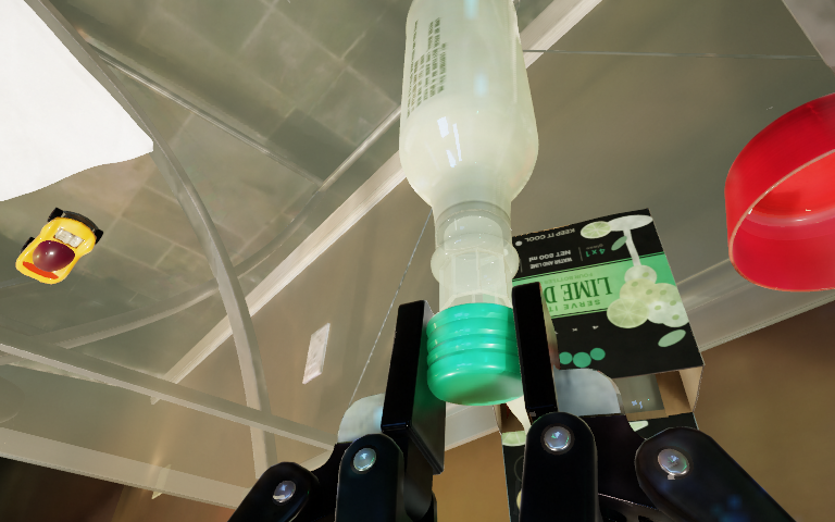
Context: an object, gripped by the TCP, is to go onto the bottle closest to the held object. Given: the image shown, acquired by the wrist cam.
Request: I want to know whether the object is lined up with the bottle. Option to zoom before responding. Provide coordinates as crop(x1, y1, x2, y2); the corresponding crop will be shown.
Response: crop(380, 190, 590, 400)
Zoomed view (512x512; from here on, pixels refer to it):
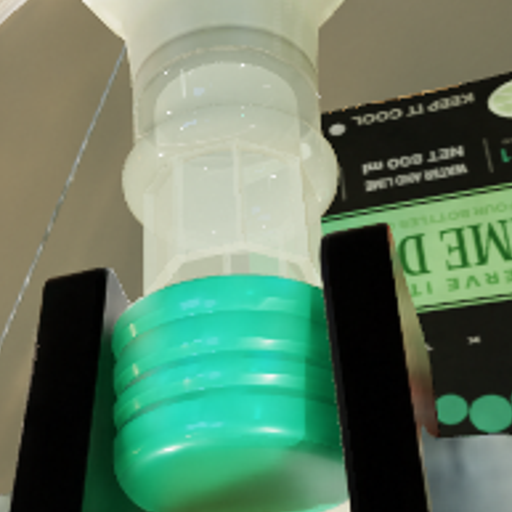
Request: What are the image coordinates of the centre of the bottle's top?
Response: [236, 296]
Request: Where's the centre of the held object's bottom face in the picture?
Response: [233, 327]
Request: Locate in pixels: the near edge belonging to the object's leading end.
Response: [230, 269]
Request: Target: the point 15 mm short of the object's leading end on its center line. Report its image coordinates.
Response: [241, 464]
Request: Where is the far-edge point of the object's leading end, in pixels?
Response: [236, 378]
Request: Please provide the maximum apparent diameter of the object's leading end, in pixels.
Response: 246 px
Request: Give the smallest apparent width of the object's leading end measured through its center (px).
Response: 109 px
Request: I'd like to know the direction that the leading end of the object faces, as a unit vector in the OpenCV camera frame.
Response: [0.00, -0.84, 0.54]
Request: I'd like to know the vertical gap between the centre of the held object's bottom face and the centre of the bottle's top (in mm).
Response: 7.0 mm
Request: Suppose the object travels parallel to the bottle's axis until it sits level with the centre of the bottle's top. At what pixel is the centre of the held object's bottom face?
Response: [230, 273]
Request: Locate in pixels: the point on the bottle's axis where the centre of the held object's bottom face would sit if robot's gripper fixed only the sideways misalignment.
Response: [238, 350]
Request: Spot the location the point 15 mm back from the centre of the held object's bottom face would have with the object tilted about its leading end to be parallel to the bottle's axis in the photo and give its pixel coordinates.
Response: [240, 457]
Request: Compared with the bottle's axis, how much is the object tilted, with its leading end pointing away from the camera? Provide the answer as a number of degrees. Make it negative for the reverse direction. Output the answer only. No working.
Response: -7
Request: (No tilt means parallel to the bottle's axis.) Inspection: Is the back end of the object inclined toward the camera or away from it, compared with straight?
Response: The back end is inclined 7° away from the camera.
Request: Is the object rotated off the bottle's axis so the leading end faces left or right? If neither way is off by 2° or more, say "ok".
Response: ok
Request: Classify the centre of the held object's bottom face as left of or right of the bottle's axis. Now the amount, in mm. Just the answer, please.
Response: left, 0.4 mm
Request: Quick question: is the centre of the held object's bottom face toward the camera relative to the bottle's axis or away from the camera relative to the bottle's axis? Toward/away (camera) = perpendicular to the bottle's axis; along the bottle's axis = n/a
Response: toward
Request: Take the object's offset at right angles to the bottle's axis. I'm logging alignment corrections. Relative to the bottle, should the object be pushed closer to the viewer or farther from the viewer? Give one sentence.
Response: It should be pushed farther from the viewer.
